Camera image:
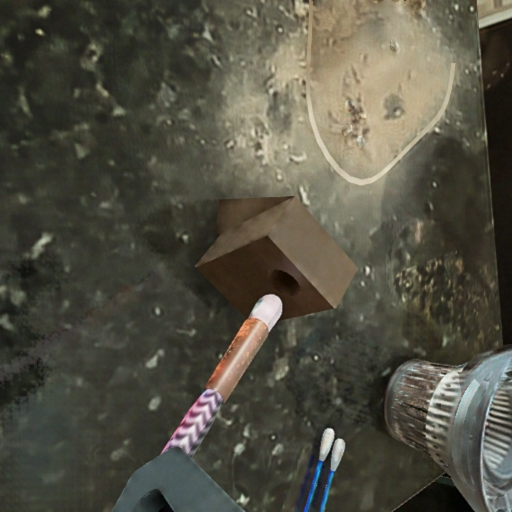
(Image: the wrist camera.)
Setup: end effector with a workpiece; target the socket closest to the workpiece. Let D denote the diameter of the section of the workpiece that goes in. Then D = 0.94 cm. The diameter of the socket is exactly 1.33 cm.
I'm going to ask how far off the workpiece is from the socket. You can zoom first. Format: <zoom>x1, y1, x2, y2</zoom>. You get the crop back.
<zoom>190, 220, 350, 380</zoom>
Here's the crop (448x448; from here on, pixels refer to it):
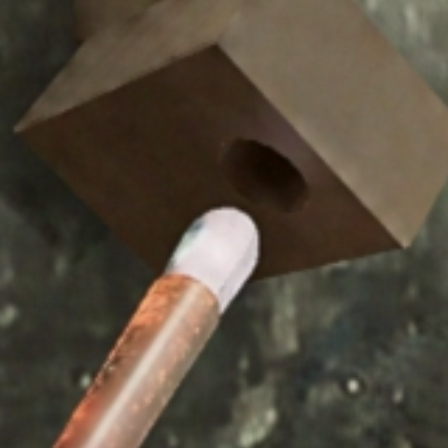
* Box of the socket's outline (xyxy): [217, 138, 309, 212]
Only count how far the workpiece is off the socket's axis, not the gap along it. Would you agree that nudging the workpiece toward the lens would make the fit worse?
No
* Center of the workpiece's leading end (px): [239, 219]
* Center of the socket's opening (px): [262, 176]
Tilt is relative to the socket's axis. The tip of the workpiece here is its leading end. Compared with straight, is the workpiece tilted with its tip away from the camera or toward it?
It's tilted with its tip away from the camera.
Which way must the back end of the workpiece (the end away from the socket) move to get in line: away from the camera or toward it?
Away from the camera
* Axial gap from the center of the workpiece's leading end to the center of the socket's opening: 4.8 mm
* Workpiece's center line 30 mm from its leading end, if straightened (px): [120, 400]
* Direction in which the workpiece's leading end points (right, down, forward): [0.42, -0.58, 0.70]
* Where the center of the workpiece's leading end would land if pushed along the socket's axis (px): [256, 192]
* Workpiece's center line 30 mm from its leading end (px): [135, 383]
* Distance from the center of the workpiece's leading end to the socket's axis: 4.3 mm
